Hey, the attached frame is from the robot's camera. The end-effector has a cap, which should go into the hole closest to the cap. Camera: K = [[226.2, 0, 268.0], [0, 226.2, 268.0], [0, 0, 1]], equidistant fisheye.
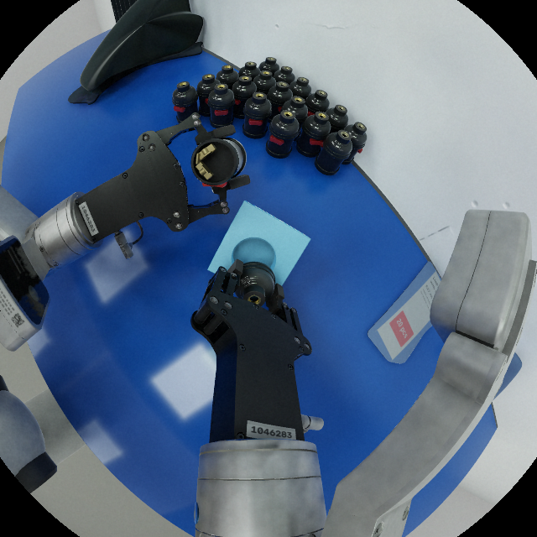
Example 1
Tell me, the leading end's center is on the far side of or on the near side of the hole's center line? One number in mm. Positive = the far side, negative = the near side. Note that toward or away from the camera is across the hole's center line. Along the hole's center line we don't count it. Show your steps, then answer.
Leading end at (253, 279), hole at (253, 259)
Gap along the axis ≈ 5.1 mm
Pushed straight in, it lands at (253, 277)
Its miss has a component of 18.4 px to the far side
Scale that way ≈ 0.99 px/mm
Offset = 18.4 / 0.99 = 18.6 mm
Answer: 18.6

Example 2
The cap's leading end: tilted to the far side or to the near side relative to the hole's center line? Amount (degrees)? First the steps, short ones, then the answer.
Leading end at (253, 279)
30 mm back along its center line: (254, 299)
If it were straight, that would be at (253, 291)
The difference has a component of 8.3 px to the far side
At about 1.08 px/mm, that's 8.3 / 1.08 = 7.7 mm
Its tail end leans asin(7.7 / 30) = 15° that way, so its leading end points to the near side
Answer: Near side, 15 deg
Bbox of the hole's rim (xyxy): [231, 237, 276, 280]
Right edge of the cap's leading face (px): (275, 279)
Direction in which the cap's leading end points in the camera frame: [-0.06, -0.52, 0.85]
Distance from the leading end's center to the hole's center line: 18.6 mm
